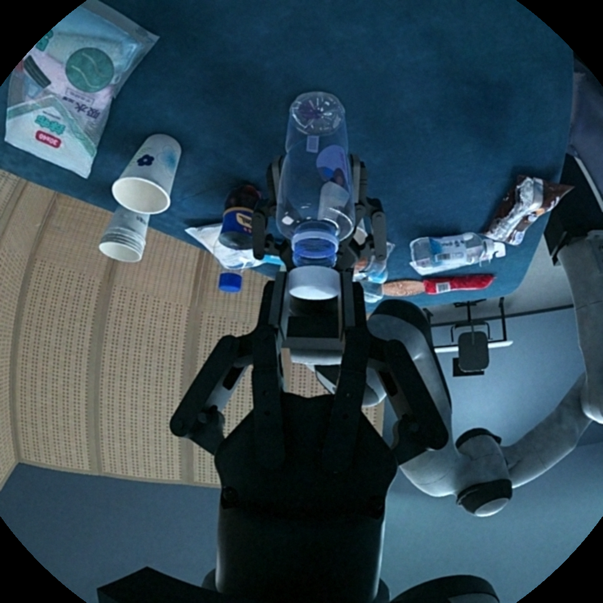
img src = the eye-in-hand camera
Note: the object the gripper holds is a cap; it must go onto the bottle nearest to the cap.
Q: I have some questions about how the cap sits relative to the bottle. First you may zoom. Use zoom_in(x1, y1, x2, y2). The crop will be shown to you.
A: zoom_in(280, 230, 380, 330)
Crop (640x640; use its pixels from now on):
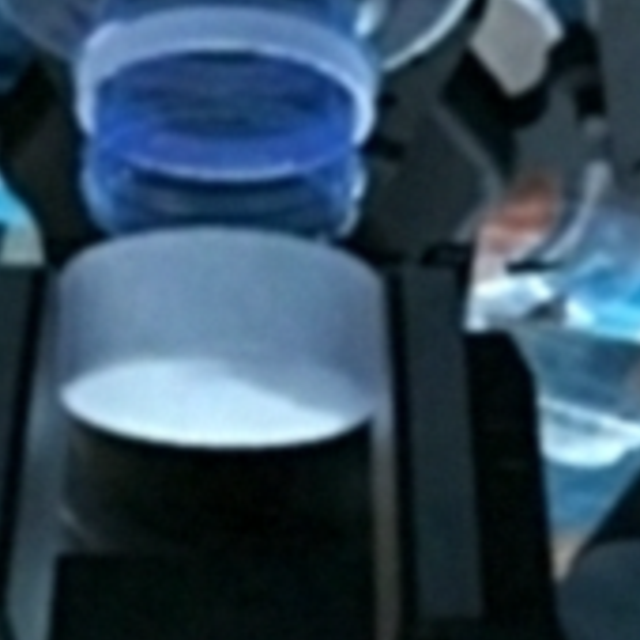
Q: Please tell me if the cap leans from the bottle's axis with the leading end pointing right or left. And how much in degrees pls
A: 0 degrees
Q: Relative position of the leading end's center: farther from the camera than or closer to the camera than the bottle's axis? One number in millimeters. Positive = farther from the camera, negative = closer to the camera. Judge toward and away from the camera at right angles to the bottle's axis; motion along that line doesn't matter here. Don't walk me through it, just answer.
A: -6.1
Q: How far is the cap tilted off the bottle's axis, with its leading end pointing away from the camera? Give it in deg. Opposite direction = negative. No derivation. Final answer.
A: -1
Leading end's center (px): (221, 288)
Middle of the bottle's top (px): (221, 213)
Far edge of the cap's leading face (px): (219, 338)
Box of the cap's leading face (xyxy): [60, 227, 382, 339]
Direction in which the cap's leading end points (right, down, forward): [0.05, -0.97, 0.24]
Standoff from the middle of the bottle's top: 10.6 mm
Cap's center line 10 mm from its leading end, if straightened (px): (218, 386)
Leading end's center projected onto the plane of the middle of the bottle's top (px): (224, 189)
